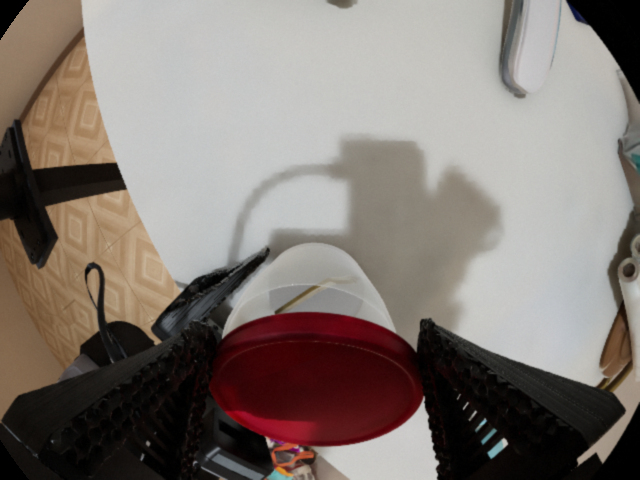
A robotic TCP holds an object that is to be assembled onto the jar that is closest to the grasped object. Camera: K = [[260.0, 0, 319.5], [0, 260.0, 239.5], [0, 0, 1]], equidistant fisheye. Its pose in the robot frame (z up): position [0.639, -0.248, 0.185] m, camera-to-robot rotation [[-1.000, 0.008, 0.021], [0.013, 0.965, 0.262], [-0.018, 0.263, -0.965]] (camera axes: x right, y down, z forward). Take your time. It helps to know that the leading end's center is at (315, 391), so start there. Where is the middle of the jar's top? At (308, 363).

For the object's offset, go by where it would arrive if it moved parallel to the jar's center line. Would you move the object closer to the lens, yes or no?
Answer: Yes
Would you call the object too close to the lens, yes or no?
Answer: No
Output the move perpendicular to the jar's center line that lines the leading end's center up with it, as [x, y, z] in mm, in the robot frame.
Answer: [3.8, -4.5, 0.0]
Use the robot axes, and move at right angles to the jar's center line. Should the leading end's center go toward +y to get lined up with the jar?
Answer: no
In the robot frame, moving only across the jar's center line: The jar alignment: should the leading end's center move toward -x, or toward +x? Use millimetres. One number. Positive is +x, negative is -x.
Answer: 4
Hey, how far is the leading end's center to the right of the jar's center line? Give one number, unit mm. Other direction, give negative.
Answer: 4
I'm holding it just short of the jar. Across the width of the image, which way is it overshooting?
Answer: To the right.
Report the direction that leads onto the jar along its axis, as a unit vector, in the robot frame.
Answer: [0.00, 0.00, -1.00]
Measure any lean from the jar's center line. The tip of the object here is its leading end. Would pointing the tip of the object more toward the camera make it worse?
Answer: Yes
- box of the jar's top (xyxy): [221, 283, 399, 415]
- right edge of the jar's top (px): (397, 364)
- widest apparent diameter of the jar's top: 178 px
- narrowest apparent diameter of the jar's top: 131 px
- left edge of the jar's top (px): (221, 353)
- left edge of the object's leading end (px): (214, 376)
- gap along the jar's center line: 15 mm
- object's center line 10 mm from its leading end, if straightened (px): (315, 407)
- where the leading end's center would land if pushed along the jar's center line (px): (316, 369)
